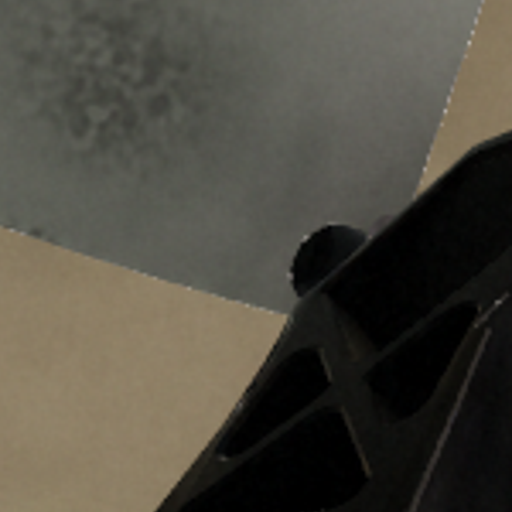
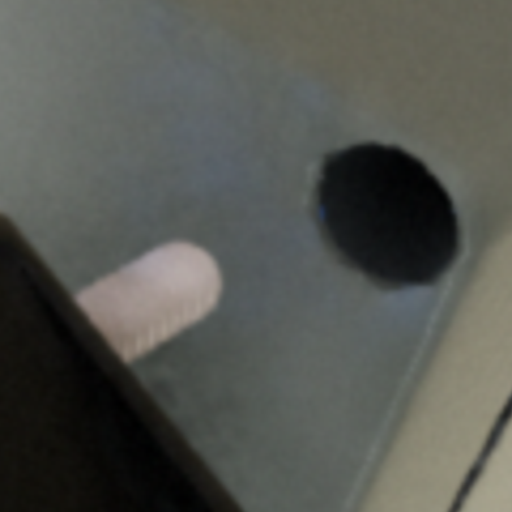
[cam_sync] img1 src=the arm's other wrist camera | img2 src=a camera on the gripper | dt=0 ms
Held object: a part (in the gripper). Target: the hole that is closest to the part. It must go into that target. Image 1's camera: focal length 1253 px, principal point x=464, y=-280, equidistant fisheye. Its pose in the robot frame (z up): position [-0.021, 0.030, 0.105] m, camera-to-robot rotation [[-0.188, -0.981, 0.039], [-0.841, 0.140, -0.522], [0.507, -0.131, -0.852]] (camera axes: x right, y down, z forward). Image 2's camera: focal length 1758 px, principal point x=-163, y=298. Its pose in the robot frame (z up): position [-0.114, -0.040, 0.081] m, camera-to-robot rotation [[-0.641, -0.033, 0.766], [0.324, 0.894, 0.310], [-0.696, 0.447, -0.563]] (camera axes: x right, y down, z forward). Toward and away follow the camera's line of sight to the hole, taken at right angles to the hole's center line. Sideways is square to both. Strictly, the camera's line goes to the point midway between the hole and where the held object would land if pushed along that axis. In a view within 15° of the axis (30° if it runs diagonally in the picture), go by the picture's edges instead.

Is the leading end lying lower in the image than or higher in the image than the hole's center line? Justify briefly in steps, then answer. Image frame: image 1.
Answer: Leading end at x=384, y=237, hole at x=336, y=270
Gap along the axis ≈ 9.2 mm
Pushed straight in, it lands at x=335, y=213
Its miss has a component of 49.6 px toward the top of the picture
Scale that way ≈ 11.33 px/mm
Offset = 49.6 / 11.33 = 4.4 mm
Final answer: higher
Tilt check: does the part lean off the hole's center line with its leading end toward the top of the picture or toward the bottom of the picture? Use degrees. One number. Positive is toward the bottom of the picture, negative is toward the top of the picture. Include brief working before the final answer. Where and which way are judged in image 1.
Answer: Leading end at x=384, y=237
10 mm back along its center line: x=453, y=259
If it were straight, that would be at x=447, y=268
The difference has a component of 10.7 px toward the top of the picture
At about 13.45 px/mm, that's 10.7 / 13.45 = 0.8 mm
Its back end leans asin(0.8 / 10) = 5° that way, so its leading end points toward the bottom of the picture
Final answer: +5
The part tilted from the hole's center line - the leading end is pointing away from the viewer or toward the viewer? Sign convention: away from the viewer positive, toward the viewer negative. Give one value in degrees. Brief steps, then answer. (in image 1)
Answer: Leading end at x=384, y=237
10 mm back along its center line: x=453, y=259
If it were straight, that would be at x=447, y=268
The difference has a component of 2.3 px away from the viewer
At about 11.42 px/mm, that's 2.3 / 11.42 = 0.2 mm
Its back end leans asin(0.2 / 10) = 1° that way, so its leading end points toward the viewer
Final answer: -1
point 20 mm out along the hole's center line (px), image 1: x=452, y=337
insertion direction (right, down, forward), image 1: [-0.51, 0.13, 0.85]
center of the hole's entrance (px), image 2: x=381, y=218
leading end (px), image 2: x=195, y=273
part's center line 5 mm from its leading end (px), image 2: x=131, y=311
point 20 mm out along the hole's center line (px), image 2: x=153, y=402
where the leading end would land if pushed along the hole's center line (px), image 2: x=294, y=199
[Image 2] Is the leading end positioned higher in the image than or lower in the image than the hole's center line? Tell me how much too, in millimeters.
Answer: 3.6 mm higher
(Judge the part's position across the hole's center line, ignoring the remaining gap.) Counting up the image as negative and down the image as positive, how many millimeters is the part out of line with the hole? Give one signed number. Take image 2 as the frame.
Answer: -3.6 mm
